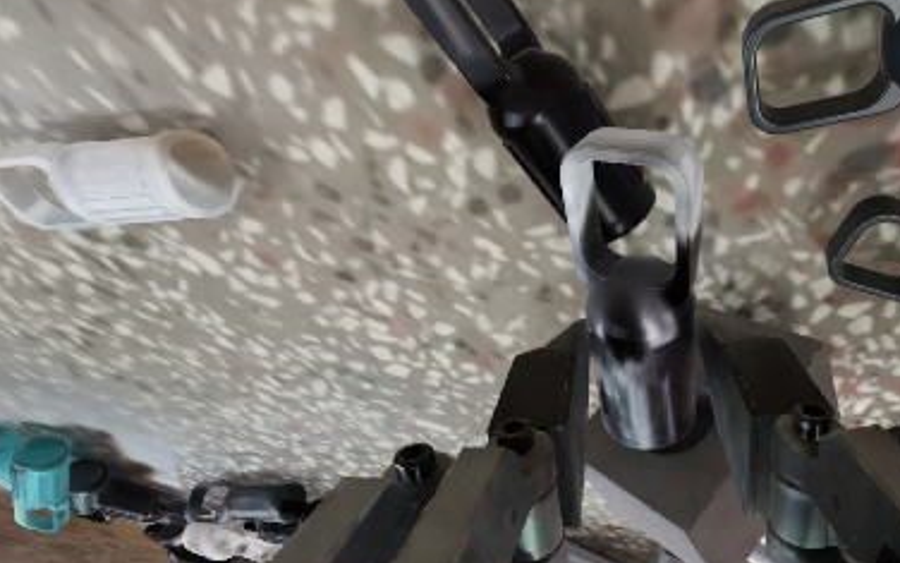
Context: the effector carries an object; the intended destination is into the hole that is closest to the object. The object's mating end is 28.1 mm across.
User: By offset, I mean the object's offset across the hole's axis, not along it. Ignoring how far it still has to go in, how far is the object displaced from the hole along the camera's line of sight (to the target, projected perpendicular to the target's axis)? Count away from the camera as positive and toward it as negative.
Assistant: -5.8 mm

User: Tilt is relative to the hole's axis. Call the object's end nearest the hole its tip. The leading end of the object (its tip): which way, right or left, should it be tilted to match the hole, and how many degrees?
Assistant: Right, 17°

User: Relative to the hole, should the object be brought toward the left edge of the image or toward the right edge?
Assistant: It should be brought toward the right edge.
